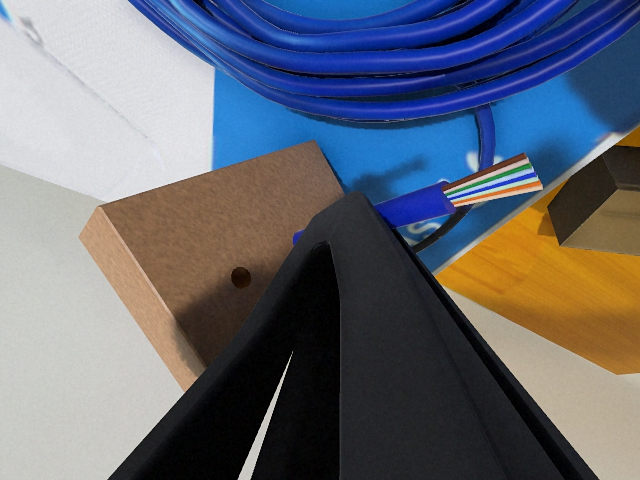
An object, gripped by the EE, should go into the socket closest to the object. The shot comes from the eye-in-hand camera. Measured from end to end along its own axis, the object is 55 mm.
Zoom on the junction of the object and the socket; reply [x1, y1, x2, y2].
[160, 160, 320, 320]
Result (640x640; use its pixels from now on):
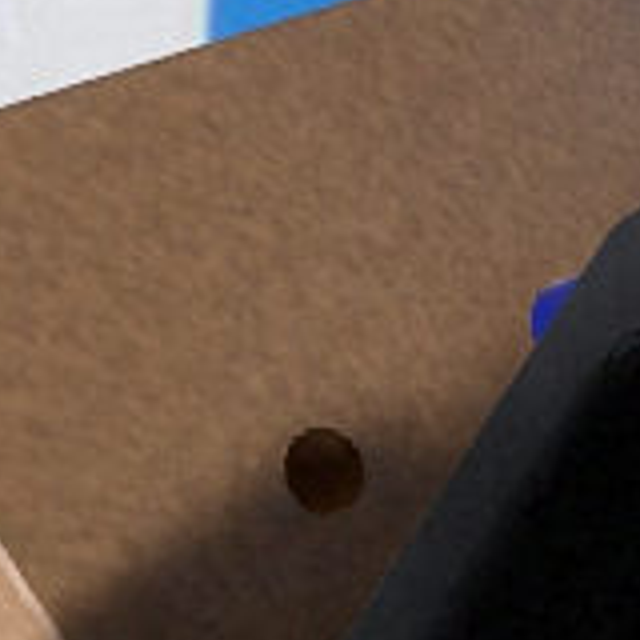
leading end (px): (565, 325)
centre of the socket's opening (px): (325, 470)
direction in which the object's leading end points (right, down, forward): [-0.66, 0.19, 0.72]
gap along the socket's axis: 34 mm
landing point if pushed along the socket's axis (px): (304, 445)

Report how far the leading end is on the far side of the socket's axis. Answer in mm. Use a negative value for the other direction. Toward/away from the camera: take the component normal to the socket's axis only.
-1
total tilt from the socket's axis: 8 degrees
